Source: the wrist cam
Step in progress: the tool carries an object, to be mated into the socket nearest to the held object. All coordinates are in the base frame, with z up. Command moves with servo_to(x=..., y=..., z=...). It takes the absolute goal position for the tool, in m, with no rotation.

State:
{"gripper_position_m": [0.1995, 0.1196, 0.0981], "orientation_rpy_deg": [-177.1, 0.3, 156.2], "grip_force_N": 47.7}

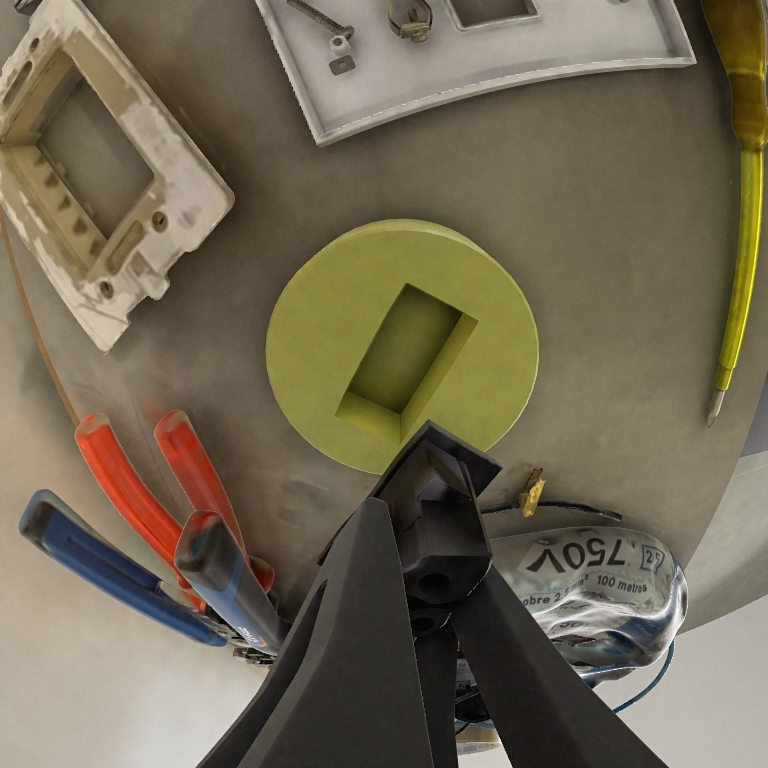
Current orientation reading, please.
[-177.1, 0.3, 156.2]
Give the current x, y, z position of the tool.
[0.1995, 0.1196, 0.0981]
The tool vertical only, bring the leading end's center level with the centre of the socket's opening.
servo_to(x=0.1995, y=0.1196, z=0.0604)
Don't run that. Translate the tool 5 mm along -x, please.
servo_to(x=0.1945, y=0.1196, z=0.0981)
